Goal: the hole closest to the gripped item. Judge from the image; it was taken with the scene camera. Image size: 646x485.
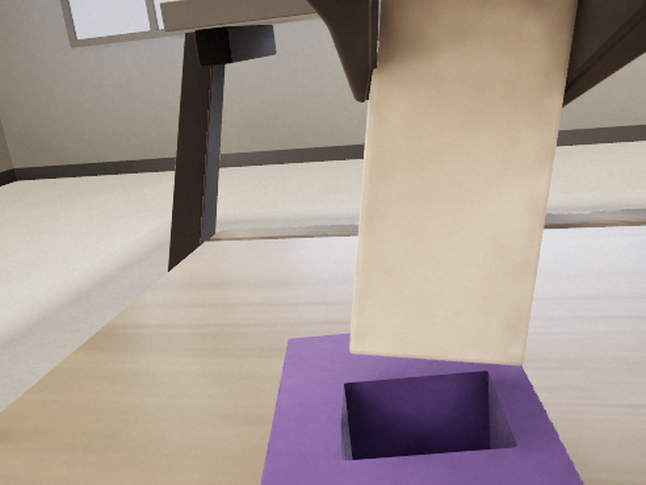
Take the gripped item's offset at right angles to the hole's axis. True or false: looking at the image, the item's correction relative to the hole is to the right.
False

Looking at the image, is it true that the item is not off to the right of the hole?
No

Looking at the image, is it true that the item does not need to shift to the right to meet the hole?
Yes

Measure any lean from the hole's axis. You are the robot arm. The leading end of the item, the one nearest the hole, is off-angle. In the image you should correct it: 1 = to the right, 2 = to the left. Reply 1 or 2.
1

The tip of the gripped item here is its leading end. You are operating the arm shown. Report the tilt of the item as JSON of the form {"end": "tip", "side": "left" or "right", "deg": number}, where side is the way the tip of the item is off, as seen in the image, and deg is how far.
{"end": "tip", "side": "left", "deg": 11}

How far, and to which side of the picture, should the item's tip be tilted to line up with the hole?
11° to the right

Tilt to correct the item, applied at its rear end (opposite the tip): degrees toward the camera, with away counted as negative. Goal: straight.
8°
